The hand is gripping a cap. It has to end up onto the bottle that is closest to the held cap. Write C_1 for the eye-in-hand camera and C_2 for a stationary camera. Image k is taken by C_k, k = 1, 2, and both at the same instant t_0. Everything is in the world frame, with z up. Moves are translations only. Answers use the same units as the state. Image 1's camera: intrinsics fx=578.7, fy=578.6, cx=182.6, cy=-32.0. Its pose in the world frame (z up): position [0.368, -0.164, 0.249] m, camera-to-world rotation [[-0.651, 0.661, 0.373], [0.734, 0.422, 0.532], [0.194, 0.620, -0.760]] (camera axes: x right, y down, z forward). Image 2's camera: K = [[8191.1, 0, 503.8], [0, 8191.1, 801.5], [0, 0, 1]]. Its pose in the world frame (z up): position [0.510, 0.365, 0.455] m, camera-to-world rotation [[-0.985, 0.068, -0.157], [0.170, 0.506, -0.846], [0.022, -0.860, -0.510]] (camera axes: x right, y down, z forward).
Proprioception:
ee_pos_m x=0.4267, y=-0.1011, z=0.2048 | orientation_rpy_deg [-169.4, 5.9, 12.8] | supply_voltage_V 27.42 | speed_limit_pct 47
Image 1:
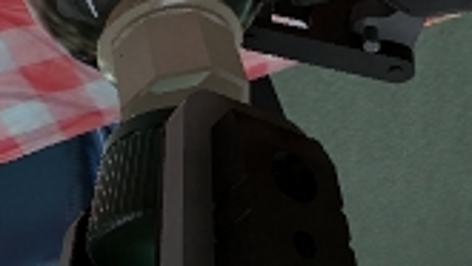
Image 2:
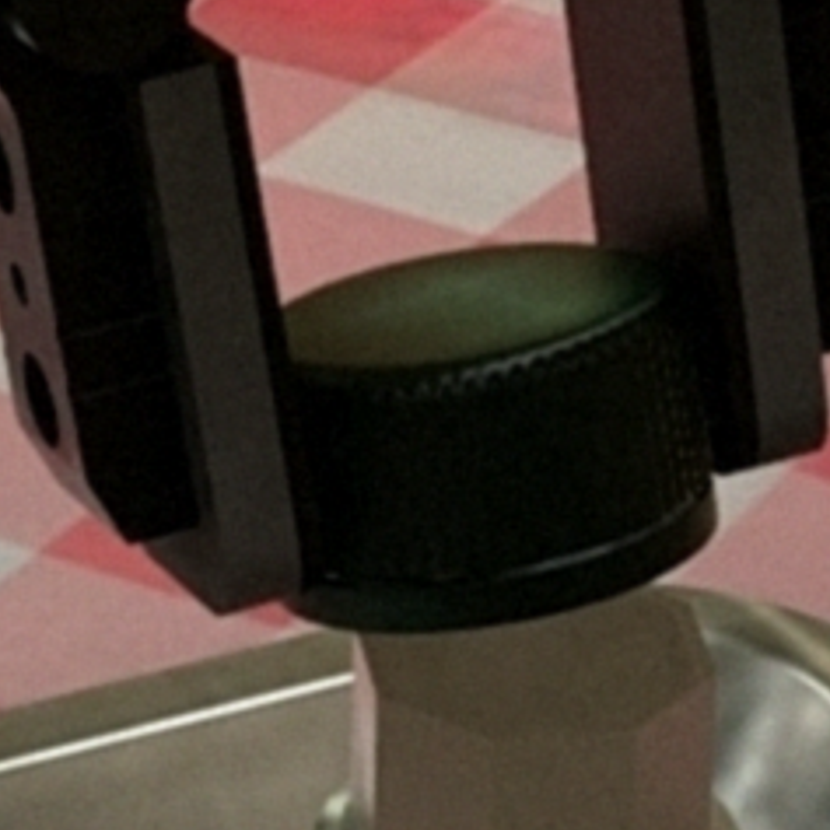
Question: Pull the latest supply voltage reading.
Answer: 27.42 V
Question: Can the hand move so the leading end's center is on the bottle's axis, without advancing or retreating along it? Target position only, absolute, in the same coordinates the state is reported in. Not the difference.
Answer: x=0.4238, y=-0.1025, z=0.2048
